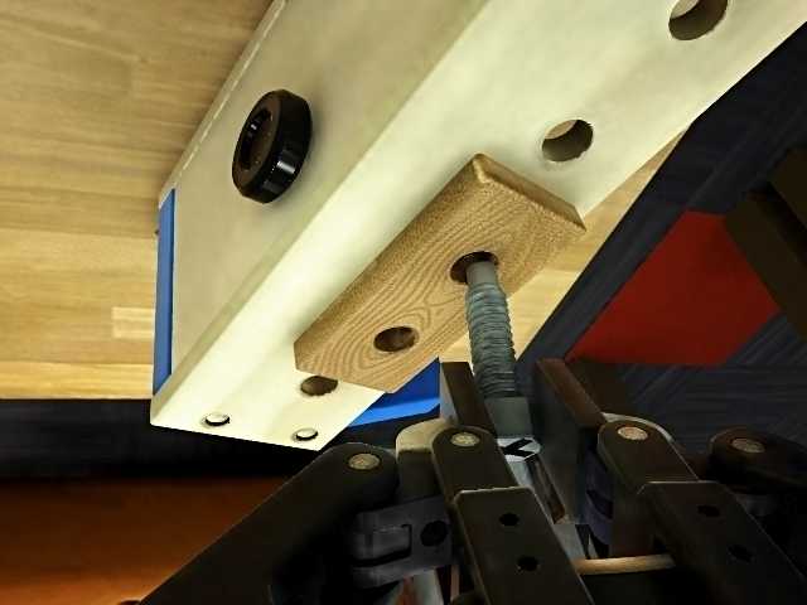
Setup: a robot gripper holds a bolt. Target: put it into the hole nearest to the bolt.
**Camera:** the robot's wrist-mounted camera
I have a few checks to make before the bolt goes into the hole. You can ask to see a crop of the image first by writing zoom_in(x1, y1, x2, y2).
zoom_in(400, 190, 590, 380)
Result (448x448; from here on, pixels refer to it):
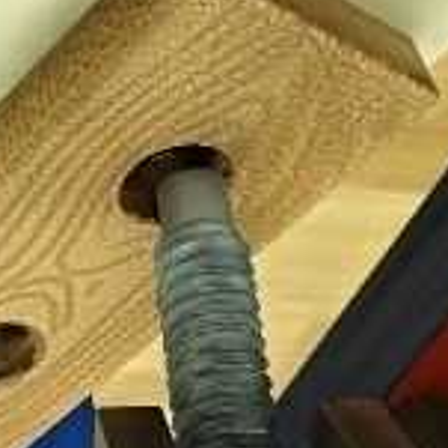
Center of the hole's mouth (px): x=176, y=185
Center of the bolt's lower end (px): x=192, y=186
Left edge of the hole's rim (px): x=123, y=204
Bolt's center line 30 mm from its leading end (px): x=223, y=417
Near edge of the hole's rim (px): x=164, y=151
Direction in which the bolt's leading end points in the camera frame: [-0.05, -0.85, 0.53]
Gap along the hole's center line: 0.16 cm
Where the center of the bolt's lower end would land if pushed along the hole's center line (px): x=188, y=176
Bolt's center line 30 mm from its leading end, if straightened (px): x=266, y=397
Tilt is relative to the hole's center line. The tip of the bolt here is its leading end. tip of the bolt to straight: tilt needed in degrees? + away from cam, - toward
+4°
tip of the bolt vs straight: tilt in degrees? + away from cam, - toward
-4°
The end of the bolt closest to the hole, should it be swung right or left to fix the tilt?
It should be swung left.
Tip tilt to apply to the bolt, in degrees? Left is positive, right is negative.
+10°
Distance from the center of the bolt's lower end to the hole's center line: 0.19 cm
